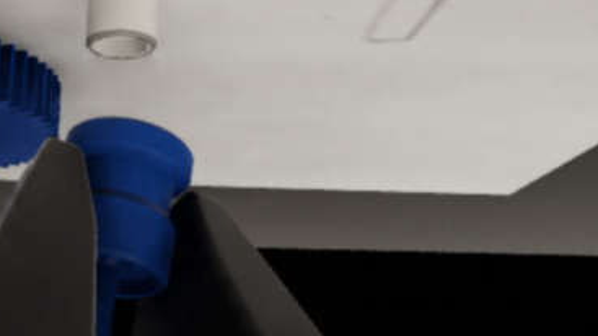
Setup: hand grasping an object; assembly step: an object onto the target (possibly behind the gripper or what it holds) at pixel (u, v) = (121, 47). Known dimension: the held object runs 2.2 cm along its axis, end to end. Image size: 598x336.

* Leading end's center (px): (130, 147)
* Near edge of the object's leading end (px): (133, 116)
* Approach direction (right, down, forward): [0.03, -0.94, 0.35]
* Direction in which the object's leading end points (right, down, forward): [0.20, -0.83, 0.52]
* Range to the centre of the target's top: 11.6 cm
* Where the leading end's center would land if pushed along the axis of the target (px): (132, 43)

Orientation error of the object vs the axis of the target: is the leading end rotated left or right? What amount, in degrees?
10° right

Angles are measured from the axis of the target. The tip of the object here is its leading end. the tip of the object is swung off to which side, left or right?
right

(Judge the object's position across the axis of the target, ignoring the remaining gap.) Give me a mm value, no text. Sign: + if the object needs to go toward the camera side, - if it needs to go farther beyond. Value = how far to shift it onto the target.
-1.5

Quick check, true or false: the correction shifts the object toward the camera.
False

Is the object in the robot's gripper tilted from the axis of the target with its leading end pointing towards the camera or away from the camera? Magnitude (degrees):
12° away

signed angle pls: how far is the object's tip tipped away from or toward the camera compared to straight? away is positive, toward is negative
+12°
